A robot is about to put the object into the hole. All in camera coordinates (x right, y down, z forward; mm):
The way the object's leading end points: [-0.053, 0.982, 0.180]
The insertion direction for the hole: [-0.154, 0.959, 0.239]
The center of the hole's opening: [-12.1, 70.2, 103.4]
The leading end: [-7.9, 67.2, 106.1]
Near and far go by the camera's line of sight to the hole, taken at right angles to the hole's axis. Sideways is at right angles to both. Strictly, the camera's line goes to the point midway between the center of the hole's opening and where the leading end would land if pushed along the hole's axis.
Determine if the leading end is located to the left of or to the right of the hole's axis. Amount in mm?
Right, 3.6 mm

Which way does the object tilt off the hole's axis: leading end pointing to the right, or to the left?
Right

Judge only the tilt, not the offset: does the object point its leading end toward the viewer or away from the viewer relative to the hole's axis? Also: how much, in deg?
Toward, 3 degrees

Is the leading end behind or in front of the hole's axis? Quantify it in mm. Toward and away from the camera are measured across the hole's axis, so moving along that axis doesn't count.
Behind, 3.5 mm
